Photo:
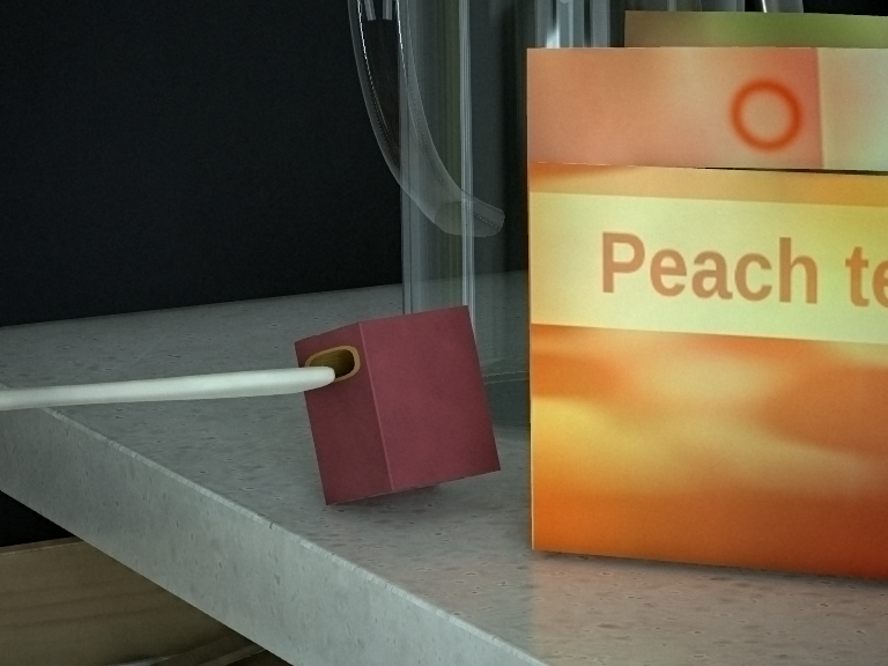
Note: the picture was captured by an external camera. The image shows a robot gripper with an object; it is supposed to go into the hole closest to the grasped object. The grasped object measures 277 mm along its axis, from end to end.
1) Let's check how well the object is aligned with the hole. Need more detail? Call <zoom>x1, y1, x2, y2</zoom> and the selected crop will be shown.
<zoom>40, 220, 400, 580</zoom>
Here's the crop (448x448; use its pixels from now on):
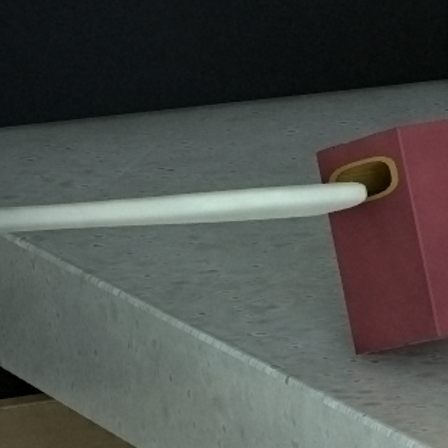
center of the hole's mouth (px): [363, 181]
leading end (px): [339, 198]
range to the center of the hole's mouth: 93.4 cm
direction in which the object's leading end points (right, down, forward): [0.66, -0.04, 0.75]
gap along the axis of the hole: 7 mm
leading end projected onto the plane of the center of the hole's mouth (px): [365, 194]
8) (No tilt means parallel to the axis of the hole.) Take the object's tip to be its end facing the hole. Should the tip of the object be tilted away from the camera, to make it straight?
No
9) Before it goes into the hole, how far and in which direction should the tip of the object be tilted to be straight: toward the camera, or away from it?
14.1° toward the camera
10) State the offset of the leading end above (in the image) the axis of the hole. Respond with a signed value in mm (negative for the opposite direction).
-3
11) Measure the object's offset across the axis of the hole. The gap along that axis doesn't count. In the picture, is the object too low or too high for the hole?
It's too low in the picture.
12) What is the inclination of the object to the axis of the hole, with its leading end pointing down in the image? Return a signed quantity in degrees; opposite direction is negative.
3.8
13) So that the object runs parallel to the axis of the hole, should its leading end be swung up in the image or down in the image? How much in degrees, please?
up, 3.8 degrees
